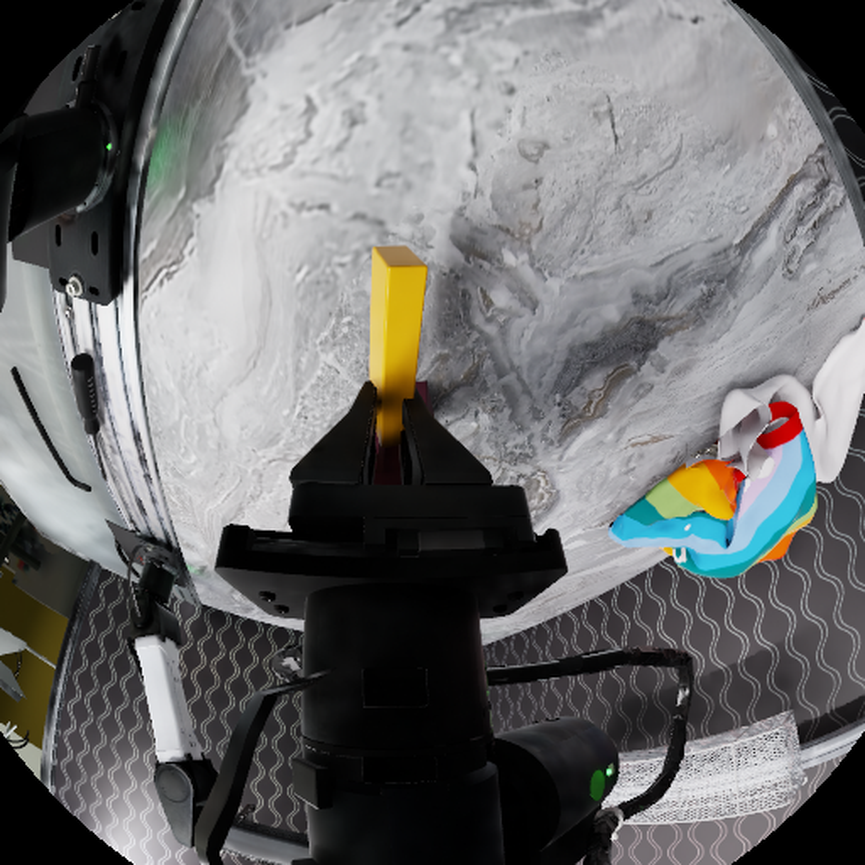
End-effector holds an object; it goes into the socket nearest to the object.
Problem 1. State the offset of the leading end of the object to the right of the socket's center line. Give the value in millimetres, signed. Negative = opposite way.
0.5
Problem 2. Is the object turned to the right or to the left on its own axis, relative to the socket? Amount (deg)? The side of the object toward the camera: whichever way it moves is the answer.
18.2° right
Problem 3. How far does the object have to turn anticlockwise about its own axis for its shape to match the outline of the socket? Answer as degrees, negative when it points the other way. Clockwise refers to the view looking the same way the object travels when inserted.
-18.2
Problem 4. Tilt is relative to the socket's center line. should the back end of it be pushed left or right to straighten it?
left
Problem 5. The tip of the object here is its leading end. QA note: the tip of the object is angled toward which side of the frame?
Left
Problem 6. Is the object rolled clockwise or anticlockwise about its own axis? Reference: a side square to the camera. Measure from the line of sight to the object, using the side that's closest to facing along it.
anticlockwise
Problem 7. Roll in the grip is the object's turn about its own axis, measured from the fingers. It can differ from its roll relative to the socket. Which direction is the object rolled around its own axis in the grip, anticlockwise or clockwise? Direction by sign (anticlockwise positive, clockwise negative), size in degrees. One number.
14.8
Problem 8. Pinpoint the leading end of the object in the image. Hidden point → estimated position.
[388, 427]
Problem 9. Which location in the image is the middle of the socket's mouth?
[395, 448]
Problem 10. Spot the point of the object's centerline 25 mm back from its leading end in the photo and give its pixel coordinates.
[390, 388]
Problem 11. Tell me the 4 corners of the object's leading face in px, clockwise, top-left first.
[369, 411], [395, 408], [410, 444], [381, 449]
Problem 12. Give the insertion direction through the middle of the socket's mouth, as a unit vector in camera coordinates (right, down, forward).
[0.16, 0.70, 0.70]
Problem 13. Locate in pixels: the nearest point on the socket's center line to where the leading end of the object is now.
[388, 428]
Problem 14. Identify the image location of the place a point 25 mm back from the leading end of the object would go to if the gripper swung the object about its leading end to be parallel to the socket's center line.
[376, 389]
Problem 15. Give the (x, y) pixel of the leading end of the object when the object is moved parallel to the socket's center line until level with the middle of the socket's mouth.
[395, 447]
